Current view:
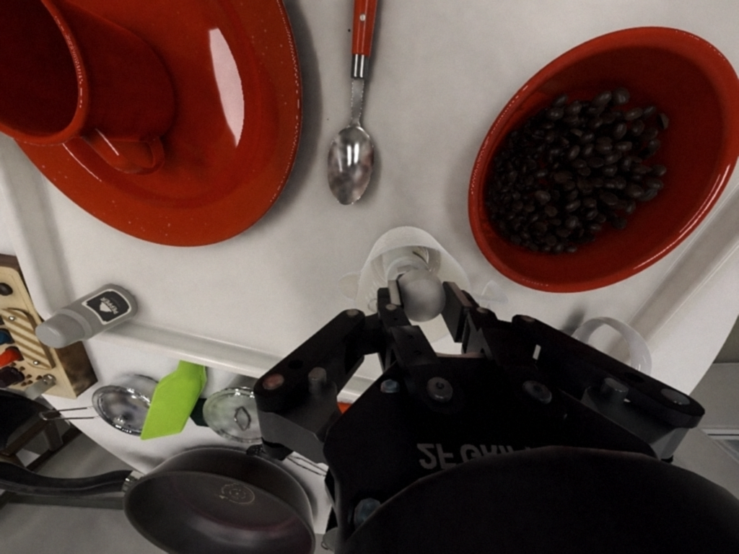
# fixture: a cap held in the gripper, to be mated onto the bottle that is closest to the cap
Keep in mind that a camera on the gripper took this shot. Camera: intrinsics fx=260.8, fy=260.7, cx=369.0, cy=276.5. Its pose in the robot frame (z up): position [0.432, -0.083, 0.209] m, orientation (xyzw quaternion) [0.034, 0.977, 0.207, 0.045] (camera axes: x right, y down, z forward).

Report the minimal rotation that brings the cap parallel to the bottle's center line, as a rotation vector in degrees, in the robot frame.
[-3, 4, 0]
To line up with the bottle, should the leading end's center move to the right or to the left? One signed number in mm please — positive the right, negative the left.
-6.1
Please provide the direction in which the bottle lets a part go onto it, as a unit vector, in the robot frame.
[0.00, 0.00, -1.00]
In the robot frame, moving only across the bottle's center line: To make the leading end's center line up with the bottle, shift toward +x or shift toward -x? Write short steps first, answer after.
Move to the right ≈ -6.1 mm, along [-0.99, -0.13, 0.00]
Move further from the camera ≈ 7.3 mm, along [-0.13, 0.99, 0.00]
x: -6.1 × -0.99 + 7.3 × -0.13 = 5.1 mm
Answer: +x
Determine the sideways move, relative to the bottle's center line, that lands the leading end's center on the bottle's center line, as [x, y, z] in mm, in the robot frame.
[5.1, 8.0, 0.0]
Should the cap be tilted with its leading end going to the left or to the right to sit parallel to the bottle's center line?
Right
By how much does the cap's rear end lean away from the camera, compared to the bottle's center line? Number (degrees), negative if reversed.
-3
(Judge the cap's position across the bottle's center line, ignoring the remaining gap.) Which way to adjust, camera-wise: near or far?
Far.
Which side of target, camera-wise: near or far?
Near.
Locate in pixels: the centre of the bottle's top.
(408, 285)
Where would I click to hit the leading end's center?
(418, 292)
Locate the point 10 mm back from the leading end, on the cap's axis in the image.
(421, 299)
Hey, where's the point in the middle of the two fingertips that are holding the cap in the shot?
(418, 294)
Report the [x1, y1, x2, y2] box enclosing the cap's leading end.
[393, 269, 442, 314]
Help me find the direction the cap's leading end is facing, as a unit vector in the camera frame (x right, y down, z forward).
[0.01, -0.35, 0.94]
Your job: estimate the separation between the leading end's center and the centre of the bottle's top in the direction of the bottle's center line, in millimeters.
27.5
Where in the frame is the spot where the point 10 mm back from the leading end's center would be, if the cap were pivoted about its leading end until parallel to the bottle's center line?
(419, 300)
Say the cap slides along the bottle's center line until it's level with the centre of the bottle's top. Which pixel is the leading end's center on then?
(414, 275)
